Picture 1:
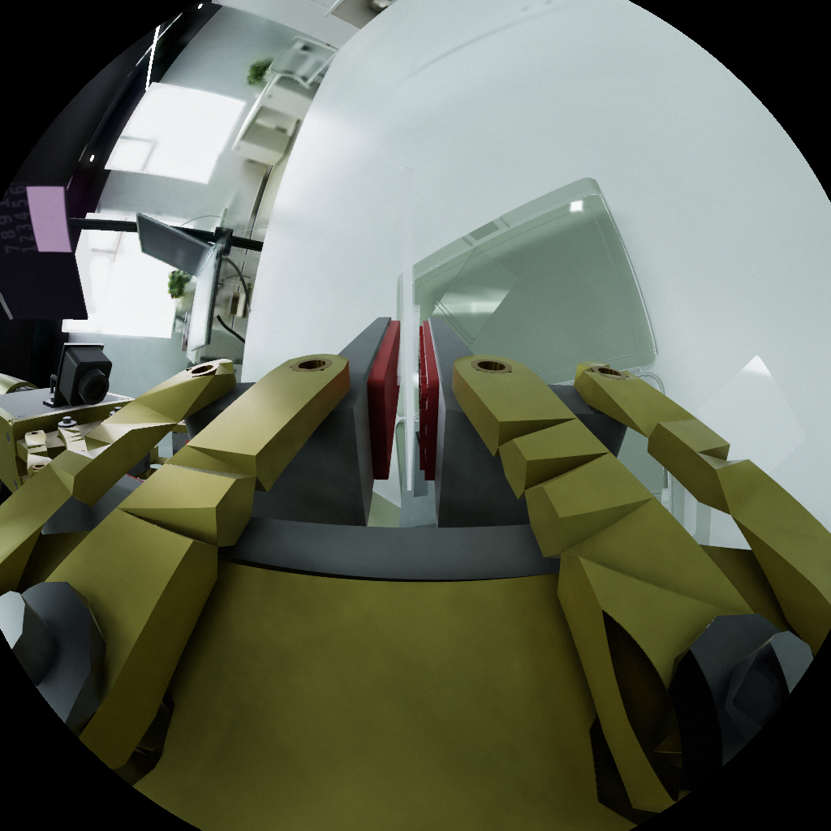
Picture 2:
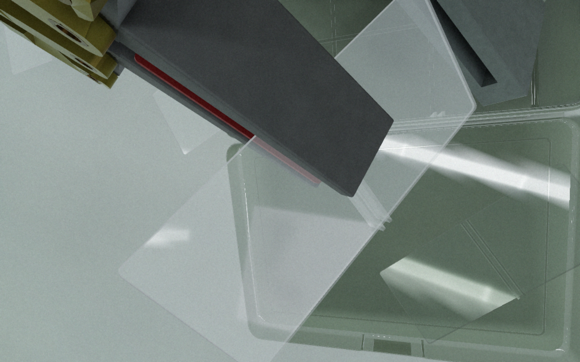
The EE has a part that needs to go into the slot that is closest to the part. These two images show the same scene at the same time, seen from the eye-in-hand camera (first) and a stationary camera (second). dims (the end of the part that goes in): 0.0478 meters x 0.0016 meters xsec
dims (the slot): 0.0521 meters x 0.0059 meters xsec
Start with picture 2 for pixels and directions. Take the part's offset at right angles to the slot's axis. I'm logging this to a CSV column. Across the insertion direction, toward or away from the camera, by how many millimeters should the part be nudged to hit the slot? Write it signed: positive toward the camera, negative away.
-3.6
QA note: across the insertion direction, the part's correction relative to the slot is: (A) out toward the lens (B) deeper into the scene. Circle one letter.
B
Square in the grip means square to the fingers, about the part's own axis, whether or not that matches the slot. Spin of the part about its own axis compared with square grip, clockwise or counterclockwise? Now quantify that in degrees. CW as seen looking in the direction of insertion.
Clockwise, 1°
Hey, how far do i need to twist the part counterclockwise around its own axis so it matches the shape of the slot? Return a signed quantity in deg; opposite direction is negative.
3
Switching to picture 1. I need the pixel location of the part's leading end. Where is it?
[411, 447]
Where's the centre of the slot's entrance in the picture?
[420, 459]
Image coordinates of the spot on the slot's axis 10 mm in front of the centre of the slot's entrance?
[416, 441]
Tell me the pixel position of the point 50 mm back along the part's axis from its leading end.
[409, 351]
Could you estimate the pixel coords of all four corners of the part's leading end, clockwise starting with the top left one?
[412, 412], [415, 412], [411, 491], [407, 491]
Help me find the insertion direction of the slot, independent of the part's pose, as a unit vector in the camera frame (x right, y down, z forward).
[0.21, 0.87, 0.46]
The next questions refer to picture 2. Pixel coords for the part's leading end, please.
[449, 48]
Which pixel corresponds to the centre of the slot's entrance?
[452, 37]
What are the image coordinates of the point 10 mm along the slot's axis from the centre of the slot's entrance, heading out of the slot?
[445, 59]
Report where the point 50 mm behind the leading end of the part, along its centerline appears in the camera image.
[353, 155]
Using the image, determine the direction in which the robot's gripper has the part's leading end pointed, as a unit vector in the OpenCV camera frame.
[0.66, -0.71, 0.25]
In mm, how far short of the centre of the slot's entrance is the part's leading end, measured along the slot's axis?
8.9 mm
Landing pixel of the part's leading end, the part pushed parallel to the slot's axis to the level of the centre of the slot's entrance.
[455, 28]
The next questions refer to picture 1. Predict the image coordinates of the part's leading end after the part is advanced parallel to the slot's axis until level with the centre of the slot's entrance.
[415, 463]
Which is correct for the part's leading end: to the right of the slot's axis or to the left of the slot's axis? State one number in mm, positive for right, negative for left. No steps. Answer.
-2.8
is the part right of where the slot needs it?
no
